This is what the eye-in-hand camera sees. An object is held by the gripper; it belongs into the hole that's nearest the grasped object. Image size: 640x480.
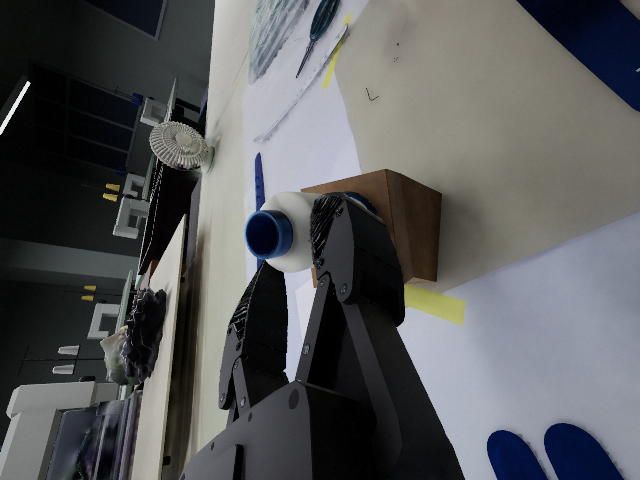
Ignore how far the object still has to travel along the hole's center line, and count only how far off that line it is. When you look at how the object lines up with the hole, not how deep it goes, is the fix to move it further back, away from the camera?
Yes

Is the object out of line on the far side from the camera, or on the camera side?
On the camera side, 2.8 mm.

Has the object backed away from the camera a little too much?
No
